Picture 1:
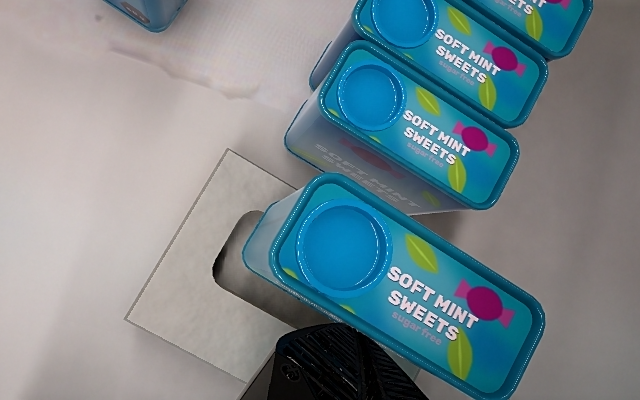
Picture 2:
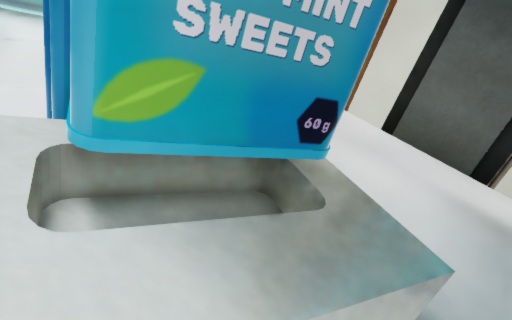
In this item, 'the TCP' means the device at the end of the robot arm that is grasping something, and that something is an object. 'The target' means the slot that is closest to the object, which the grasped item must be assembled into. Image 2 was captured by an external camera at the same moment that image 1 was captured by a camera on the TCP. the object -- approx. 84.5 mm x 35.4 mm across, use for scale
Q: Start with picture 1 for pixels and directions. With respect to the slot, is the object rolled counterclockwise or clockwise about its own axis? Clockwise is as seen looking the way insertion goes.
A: clockwise
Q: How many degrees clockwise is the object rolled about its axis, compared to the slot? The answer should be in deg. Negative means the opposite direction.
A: 2
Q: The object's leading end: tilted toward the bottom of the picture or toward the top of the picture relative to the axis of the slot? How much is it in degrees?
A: 1° down
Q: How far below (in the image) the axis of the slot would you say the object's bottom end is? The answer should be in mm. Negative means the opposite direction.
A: -6
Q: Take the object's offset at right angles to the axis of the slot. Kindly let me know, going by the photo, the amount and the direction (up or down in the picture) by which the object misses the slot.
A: Up, 6 mm
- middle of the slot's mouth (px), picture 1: [308, 286]
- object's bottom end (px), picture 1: [334, 275]
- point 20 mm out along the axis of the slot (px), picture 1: [317, 290]
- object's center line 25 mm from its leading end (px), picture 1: [348, 278]
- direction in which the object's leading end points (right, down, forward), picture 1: [-0.21, 0.09, 0.97]
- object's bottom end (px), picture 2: [213, 131]
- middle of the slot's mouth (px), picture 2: [199, 177]
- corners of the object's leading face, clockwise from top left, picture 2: [71, 97], [288, 120], [336, 160], [63, 151]
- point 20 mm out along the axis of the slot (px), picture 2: [213, 122]
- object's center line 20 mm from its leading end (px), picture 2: [226, 73]
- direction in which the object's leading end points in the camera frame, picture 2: [-0.27, 0.86, 0.43]
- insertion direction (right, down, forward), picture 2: [-0.28, 0.85, 0.45]
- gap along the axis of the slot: 13 mm
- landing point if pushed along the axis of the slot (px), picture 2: [205, 162]
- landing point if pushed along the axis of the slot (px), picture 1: [328, 273]
